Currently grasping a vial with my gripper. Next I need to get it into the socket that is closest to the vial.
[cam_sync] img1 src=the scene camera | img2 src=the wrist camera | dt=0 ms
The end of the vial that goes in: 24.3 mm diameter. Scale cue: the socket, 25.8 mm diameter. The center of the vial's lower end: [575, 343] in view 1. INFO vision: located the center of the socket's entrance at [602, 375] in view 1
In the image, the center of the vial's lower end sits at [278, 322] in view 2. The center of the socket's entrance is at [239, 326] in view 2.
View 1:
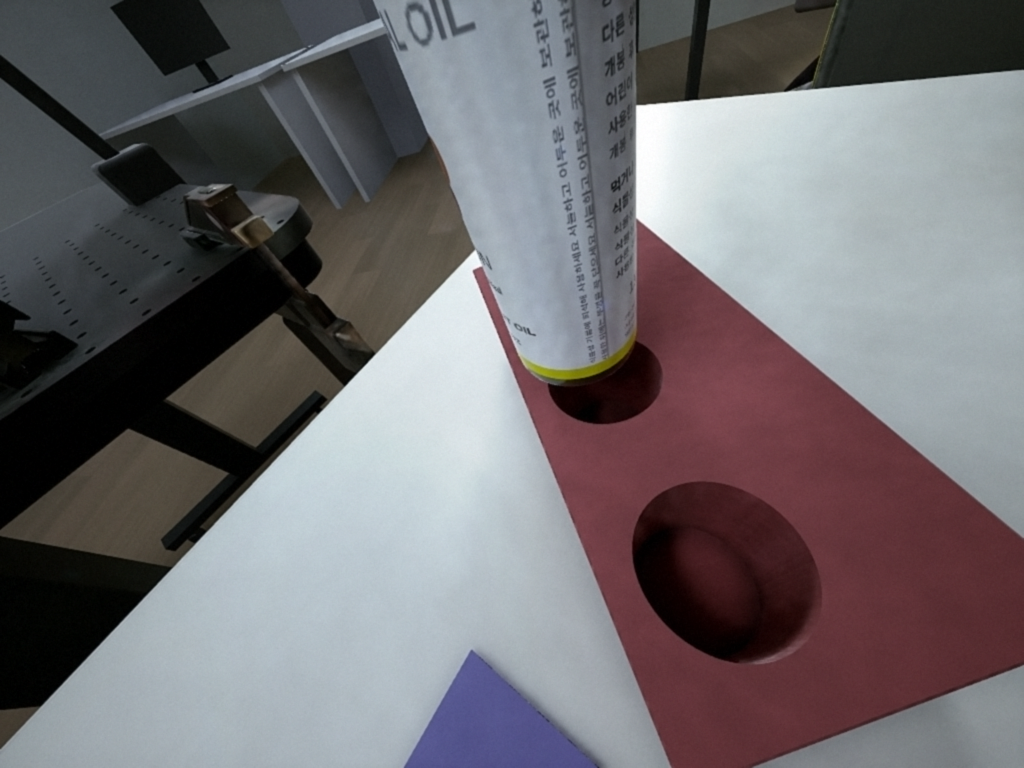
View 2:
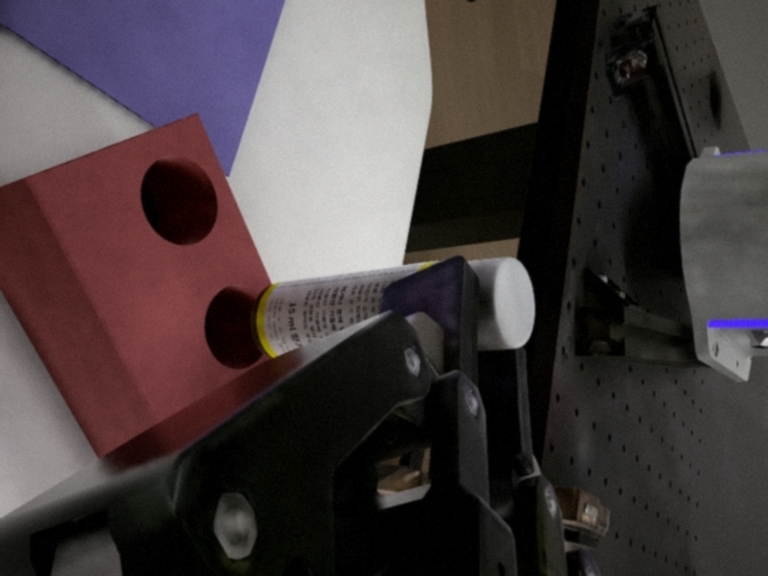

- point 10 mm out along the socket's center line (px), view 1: [600, 347]
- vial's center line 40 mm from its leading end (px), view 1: [535, 122]
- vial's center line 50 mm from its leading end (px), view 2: [416, 312]
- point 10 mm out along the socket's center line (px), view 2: [261, 325]
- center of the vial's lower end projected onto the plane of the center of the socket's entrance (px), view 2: [251, 324]
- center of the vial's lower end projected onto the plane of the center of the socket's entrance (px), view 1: [581, 377]
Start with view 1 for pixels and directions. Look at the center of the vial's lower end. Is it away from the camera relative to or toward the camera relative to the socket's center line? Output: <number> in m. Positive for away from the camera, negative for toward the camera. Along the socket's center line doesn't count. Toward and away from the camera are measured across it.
0.0002
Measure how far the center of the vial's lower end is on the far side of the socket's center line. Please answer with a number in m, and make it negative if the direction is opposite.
0.0002
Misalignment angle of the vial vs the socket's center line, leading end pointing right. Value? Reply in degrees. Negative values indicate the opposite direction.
0
